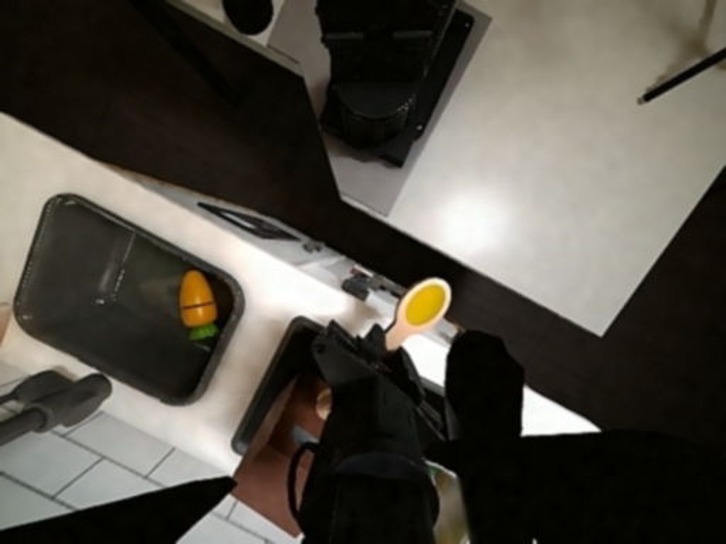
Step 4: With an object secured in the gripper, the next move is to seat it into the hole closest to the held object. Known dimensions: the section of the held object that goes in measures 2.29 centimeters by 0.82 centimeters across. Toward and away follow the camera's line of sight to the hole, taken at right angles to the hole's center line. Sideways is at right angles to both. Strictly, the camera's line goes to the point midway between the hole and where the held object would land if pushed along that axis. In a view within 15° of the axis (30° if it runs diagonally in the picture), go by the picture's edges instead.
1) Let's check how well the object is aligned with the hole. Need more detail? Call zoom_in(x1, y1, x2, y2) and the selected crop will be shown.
zoom_in(250, 360, 400, 510)
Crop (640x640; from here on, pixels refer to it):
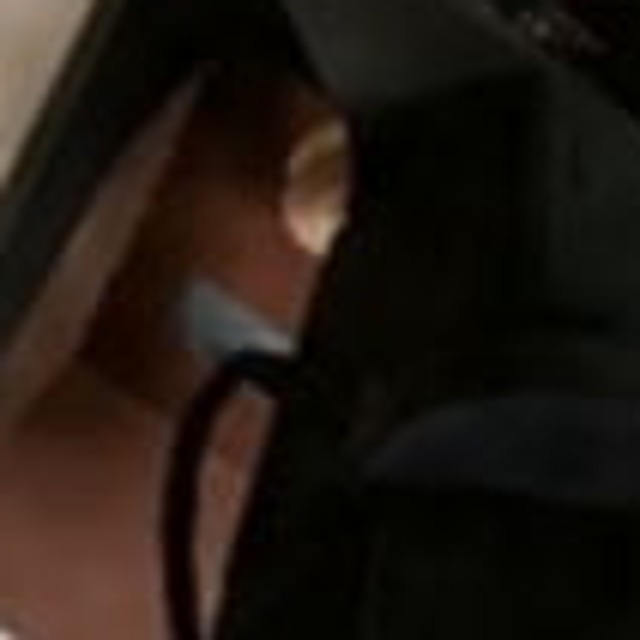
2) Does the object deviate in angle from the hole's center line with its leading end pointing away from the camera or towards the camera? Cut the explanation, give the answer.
Towards
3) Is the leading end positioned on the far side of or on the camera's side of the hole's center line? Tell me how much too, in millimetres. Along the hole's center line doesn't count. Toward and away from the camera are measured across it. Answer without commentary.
Far side, 9 mm
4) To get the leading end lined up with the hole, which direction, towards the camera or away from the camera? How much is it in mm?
Towards, 9 mm
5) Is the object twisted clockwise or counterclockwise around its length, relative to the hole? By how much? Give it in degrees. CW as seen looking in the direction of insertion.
Counterclockwise, 1 degree
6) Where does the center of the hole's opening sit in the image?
x=243, y=345
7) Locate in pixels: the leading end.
x=305, y=231
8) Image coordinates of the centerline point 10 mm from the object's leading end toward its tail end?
x=339, y=194
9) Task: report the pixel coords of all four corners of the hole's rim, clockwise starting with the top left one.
x=198, y=279, x=304, y=357, x=291, y=416, x=178, y=333
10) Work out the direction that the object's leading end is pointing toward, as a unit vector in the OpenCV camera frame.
[-0.67, 0.74, 0.02]
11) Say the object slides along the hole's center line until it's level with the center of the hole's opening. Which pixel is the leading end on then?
x=250, y=290
